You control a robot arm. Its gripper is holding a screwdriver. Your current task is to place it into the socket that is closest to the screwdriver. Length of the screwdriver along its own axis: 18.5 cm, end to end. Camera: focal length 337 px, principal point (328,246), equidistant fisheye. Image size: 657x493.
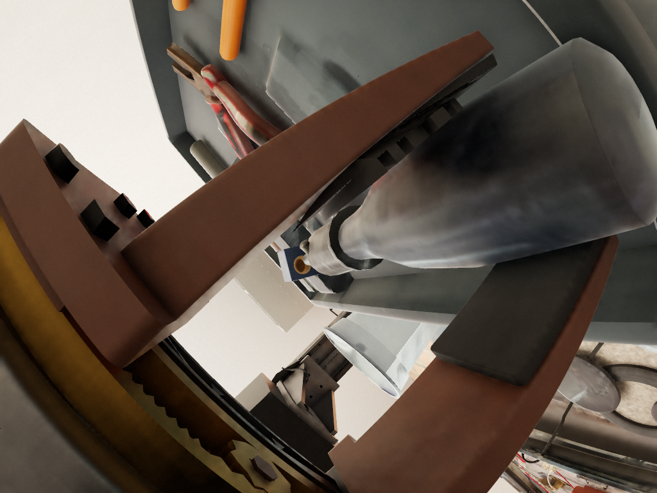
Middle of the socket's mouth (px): (302,264)
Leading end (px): (308,259)
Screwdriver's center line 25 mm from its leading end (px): (320,254)
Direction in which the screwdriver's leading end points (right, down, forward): [-0.31, 0.13, 0.94]
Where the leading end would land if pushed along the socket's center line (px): (308,259)
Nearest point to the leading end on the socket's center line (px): (302,264)
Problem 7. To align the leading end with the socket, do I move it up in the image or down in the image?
Down
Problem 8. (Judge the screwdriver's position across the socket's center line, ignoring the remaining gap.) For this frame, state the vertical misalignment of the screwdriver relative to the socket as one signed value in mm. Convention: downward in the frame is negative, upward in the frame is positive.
+3.4 mm
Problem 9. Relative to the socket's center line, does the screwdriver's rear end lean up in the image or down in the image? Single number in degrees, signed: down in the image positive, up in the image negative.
-1
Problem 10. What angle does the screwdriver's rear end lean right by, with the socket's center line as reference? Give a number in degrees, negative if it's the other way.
0
